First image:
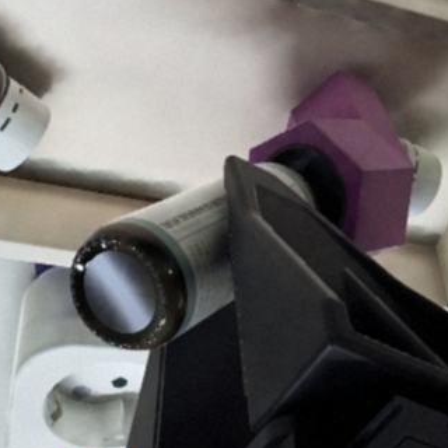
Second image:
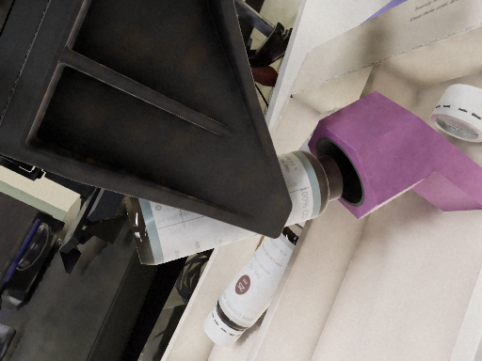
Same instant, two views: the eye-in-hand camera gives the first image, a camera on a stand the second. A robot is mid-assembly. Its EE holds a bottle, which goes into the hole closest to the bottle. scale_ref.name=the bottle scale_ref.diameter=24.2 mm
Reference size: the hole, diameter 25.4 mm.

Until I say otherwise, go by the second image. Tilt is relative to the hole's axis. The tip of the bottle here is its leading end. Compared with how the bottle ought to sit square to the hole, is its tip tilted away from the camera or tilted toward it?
Away from the camera
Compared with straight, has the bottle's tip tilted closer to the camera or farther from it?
Farther from the camera.
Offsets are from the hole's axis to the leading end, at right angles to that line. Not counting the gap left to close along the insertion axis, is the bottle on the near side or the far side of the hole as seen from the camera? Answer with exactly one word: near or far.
near
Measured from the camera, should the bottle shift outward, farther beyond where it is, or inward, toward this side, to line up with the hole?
Outward
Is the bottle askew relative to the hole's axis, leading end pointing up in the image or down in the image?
down
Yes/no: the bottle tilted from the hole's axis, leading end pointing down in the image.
yes
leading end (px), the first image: [288, 203]
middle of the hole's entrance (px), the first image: [298, 199]
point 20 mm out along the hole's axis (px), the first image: [247, 204]
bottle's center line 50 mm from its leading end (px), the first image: [178, 261]
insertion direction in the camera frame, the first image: [0.58, -0.08, 0.81]
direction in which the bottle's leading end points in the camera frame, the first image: [0.42, -0.24, 0.88]
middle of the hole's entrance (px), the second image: [338, 172]
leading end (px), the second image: [330, 177]
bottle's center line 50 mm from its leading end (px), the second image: [194, 214]
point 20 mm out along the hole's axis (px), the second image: [291, 198]
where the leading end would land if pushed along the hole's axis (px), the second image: [339, 172]
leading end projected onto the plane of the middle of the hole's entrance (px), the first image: [297, 202]
